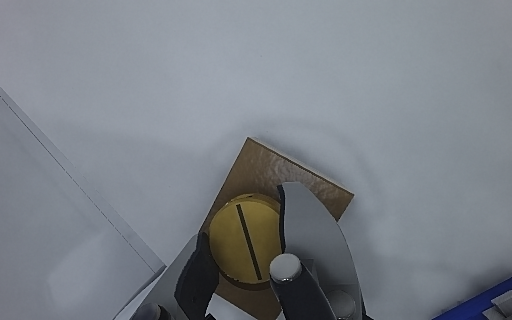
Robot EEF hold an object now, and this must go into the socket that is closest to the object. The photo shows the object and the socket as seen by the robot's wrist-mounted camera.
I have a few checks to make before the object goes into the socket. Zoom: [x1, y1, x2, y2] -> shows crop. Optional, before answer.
[130, 50, 400, 320]
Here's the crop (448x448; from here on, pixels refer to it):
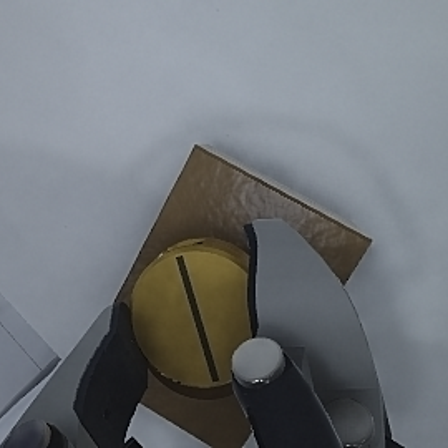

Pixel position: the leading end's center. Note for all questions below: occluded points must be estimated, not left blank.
(205, 299)

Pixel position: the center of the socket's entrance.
(200, 337)

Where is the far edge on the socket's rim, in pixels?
(179, 394)

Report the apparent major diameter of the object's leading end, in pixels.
127 px

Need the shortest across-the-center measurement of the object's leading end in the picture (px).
121 px

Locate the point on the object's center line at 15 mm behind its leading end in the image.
(198, 317)

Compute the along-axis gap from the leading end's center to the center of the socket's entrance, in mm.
9 mm

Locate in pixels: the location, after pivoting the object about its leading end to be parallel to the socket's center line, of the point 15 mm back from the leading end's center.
(196, 320)

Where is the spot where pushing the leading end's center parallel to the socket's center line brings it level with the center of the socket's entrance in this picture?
(209, 288)

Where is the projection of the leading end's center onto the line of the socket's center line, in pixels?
(195, 350)

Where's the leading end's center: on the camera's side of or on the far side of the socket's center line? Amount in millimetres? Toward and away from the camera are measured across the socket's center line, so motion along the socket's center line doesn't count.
Camera's side, 18 mm

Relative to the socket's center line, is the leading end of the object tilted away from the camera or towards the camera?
Away

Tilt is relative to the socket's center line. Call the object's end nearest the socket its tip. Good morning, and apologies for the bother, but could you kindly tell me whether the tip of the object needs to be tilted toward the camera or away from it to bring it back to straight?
Toward
